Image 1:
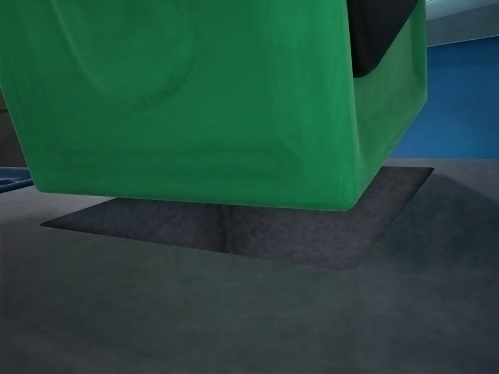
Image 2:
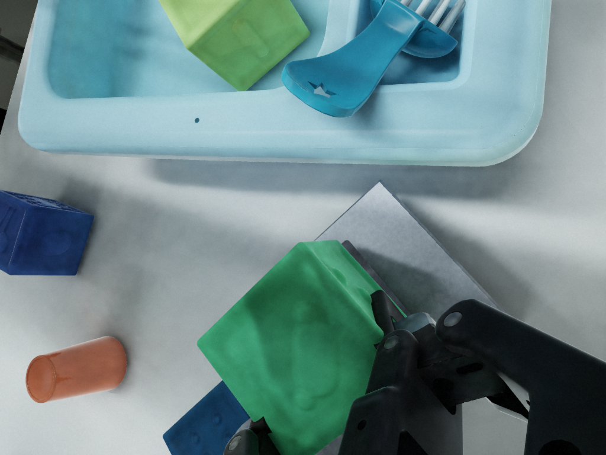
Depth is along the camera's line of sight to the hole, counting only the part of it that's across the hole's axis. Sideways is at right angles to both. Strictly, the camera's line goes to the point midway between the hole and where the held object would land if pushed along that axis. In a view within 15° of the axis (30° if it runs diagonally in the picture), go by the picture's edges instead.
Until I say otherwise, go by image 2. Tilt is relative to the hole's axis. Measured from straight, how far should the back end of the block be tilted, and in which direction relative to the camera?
3°, away from the camera
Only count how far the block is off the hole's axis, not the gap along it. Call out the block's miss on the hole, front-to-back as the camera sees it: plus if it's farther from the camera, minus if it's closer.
+0.6 mm
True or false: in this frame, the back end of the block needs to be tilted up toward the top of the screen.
True
